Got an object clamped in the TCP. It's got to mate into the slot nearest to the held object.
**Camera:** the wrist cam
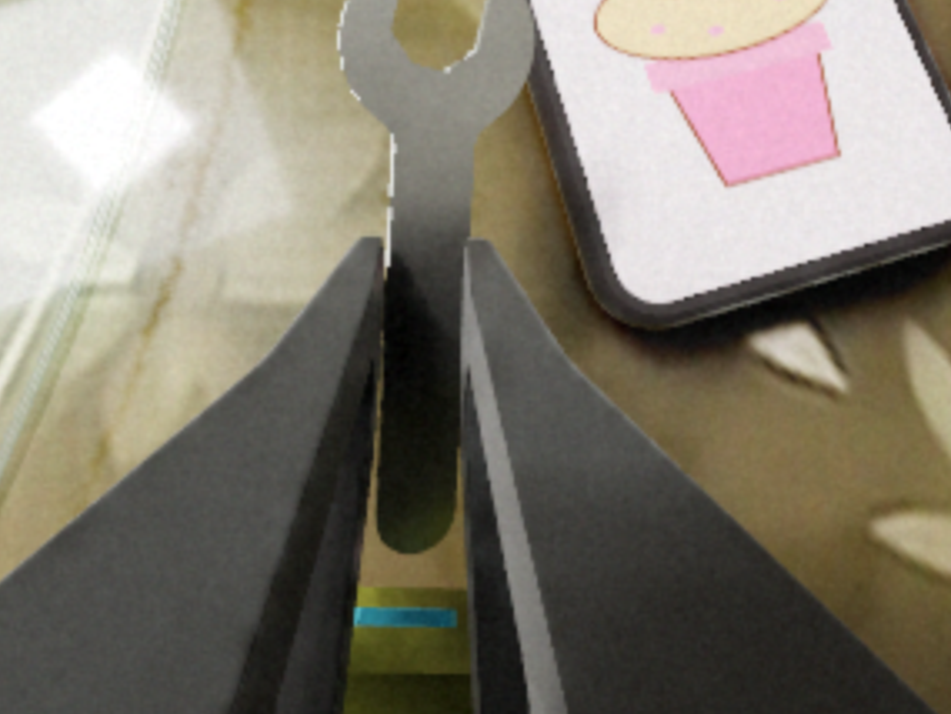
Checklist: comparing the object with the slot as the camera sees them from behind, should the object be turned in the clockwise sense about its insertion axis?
Yes
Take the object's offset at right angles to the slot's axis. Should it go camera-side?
Yes.
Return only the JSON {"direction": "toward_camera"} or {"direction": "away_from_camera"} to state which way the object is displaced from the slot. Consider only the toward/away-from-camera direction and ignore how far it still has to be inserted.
{"direction": "away_from_camera"}
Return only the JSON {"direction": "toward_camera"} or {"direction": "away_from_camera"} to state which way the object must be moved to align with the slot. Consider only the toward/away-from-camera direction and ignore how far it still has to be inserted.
{"direction": "toward_camera"}
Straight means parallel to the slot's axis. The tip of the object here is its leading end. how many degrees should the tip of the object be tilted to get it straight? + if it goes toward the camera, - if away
-4°
